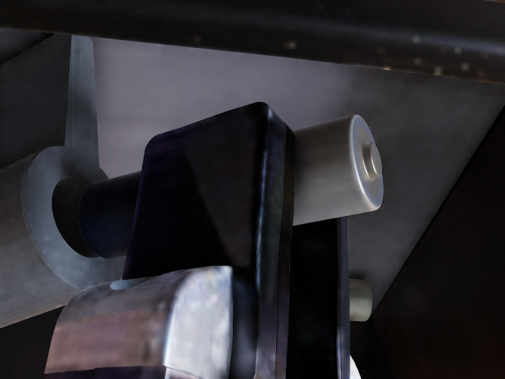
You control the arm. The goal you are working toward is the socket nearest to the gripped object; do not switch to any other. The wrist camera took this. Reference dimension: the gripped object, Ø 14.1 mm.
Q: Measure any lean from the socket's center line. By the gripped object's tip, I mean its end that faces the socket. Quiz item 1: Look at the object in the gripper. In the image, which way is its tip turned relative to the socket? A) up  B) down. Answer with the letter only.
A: A

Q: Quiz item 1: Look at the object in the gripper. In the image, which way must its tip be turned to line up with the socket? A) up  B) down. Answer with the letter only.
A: B

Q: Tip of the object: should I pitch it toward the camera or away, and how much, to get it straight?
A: Toward, 6°

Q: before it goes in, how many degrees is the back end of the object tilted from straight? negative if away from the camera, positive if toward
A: +6°

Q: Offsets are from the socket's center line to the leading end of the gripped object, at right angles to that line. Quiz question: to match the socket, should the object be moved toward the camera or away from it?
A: Toward it

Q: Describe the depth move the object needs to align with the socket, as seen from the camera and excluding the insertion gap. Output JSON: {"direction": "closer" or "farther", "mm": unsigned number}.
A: {"direction": "closer", "mm": 2.8}

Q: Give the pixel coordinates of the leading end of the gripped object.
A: (105, 220)

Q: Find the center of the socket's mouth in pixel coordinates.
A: (83, 216)

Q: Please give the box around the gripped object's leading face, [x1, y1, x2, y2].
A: [76, 182, 130, 259]

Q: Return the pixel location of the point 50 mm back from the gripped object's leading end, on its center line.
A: (374, 160)

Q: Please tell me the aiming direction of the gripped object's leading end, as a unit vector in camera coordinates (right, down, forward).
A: [-0.88, 0.20, 0.44]

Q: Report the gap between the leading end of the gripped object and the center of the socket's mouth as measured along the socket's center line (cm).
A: 0.19 cm

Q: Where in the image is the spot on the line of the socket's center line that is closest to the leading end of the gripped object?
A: (91, 213)

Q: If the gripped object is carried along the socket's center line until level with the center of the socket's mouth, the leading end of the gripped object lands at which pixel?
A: (96, 223)
